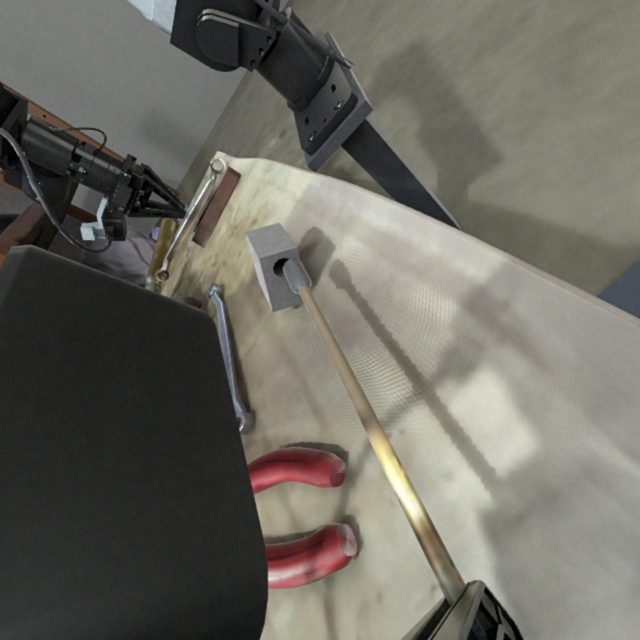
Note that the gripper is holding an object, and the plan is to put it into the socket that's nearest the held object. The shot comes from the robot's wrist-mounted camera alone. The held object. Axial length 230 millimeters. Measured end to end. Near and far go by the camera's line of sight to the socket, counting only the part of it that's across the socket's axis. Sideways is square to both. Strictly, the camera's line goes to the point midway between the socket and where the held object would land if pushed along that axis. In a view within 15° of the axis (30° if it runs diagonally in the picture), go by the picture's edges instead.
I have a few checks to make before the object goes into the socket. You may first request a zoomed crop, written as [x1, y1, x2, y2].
[230, 220, 330, 320]
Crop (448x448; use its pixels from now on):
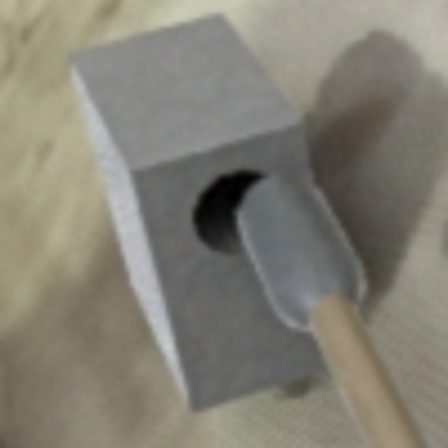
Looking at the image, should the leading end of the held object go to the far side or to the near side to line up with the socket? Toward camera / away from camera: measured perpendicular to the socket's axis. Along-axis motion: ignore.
far side
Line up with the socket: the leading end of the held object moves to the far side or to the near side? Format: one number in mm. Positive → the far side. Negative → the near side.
2.8
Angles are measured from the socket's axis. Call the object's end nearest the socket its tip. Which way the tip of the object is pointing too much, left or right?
It points too much to the right.
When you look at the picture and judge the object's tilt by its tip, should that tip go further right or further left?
The tip should go further left.
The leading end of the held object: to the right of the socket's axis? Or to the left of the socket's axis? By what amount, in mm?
right, 5.5 mm
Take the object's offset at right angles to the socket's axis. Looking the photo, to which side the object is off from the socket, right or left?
Right
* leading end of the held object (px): [280, 212]
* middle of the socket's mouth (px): [239, 213]
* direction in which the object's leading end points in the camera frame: [-0.32, -0.63, 0.70]
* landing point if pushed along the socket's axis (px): [260, 182]
